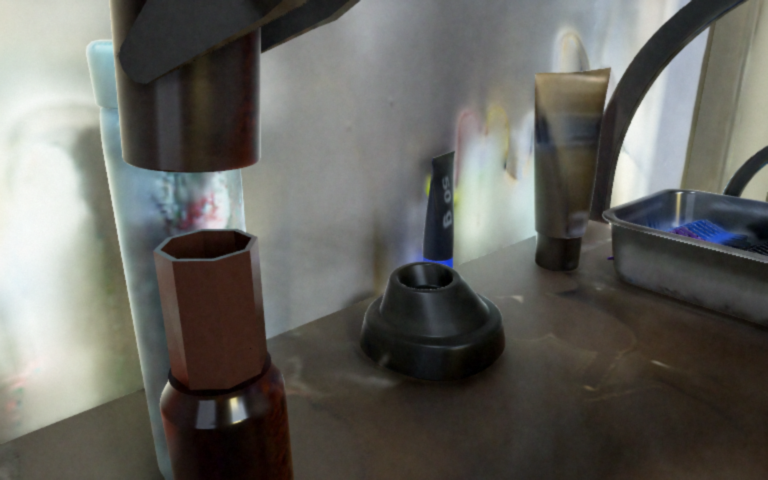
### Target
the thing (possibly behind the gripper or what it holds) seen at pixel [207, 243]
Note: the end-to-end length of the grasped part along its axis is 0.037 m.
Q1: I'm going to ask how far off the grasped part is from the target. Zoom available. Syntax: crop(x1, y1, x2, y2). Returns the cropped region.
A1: crop(60, 0, 380, 320)
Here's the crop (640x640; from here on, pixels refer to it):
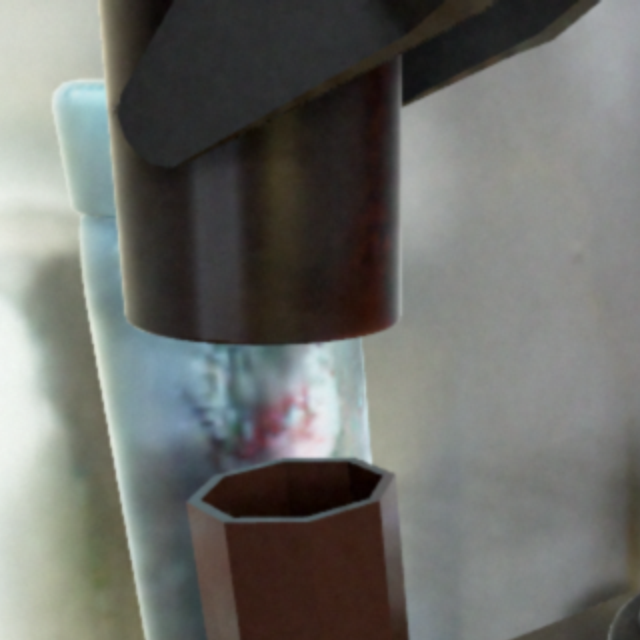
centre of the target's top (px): [294, 487]
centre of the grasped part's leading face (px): [268, 316]
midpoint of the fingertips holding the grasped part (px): [197, 130]
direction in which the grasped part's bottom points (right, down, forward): [-0.06, 0.94, 0.34]
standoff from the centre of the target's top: 21 mm
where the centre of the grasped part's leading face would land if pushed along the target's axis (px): [289, 494]
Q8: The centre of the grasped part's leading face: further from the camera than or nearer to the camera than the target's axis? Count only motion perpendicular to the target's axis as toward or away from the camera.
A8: nearer
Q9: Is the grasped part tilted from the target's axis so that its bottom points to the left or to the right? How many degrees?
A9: 3° left
